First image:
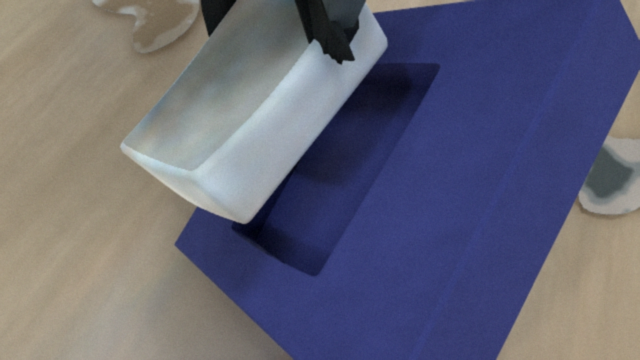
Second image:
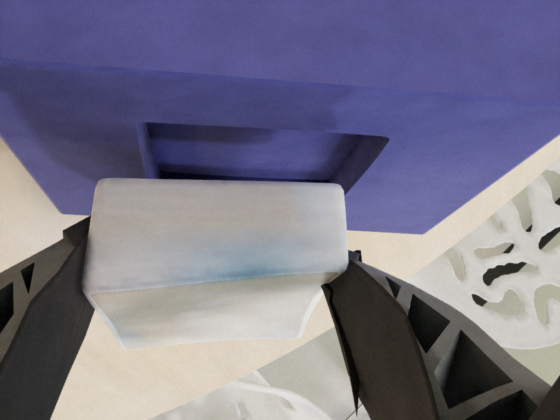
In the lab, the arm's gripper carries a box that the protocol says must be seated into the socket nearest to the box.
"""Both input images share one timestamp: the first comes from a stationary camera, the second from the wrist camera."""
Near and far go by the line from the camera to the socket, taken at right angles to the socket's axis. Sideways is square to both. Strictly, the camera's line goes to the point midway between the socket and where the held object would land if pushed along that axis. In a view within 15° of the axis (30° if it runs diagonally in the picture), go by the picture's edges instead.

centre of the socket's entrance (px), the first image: [322, 155]
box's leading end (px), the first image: [273, 124]
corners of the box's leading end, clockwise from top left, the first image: [290, 49], [393, 44], [247, 236], [173, 191]
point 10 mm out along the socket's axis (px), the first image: [298, 138]
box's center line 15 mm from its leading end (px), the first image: [238, 88]
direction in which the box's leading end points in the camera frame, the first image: [0.58, 0.60, 0.55]
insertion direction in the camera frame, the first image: [0.67, 0.47, 0.57]
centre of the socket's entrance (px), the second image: [252, 177]
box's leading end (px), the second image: [219, 234]
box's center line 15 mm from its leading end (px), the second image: [217, 293]
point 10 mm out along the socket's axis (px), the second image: [250, 215]
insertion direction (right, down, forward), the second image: [0.03, -0.96, 0.27]
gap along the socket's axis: 15.1 mm
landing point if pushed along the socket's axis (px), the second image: [222, 175]
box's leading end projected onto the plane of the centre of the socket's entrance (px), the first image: [309, 151]
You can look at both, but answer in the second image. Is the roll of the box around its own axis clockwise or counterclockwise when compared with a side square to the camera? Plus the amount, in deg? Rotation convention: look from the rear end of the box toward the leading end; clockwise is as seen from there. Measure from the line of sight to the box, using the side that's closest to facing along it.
0.5° counterclockwise
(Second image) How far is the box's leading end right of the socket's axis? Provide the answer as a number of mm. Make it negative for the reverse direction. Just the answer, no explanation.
-7.5
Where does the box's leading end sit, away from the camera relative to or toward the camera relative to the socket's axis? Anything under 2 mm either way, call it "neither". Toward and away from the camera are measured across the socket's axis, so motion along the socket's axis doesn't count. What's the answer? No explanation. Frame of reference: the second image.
neither
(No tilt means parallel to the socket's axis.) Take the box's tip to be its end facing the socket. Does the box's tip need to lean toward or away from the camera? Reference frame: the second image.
It needs to lean toward the camera.
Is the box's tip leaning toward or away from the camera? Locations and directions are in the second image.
It's leaning away from the camera.
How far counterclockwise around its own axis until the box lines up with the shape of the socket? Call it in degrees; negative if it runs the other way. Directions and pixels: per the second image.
-1.4
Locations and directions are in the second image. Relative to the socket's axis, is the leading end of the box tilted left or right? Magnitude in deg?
1.3° left
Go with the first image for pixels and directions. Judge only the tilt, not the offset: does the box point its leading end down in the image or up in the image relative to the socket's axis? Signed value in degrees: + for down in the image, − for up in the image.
+8.9
